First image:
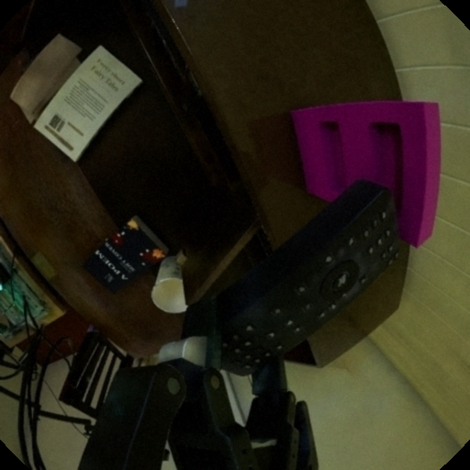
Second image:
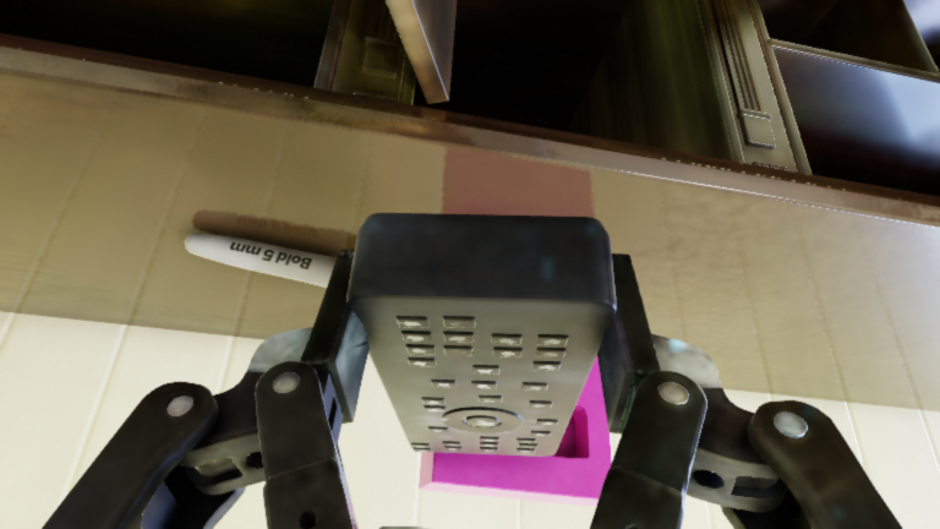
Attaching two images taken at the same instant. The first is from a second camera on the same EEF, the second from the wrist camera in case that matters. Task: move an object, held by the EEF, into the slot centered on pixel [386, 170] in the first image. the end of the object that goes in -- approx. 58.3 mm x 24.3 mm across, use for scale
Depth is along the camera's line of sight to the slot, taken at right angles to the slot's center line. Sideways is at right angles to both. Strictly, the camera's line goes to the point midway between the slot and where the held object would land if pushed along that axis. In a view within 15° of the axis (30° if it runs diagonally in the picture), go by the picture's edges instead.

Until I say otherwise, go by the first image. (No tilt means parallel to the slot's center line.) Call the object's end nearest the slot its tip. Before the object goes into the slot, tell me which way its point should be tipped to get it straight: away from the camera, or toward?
Away

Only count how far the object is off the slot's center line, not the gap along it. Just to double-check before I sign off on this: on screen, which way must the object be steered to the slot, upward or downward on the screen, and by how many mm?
Upward, 24 mm

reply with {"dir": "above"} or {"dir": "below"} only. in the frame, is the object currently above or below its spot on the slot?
{"dir": "below"}

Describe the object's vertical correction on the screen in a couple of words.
Move it up

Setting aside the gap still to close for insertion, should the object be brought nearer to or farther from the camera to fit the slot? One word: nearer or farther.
nearer

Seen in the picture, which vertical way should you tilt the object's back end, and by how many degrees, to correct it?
Up, 15.6°

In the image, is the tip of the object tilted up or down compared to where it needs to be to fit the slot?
up

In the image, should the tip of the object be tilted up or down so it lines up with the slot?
down
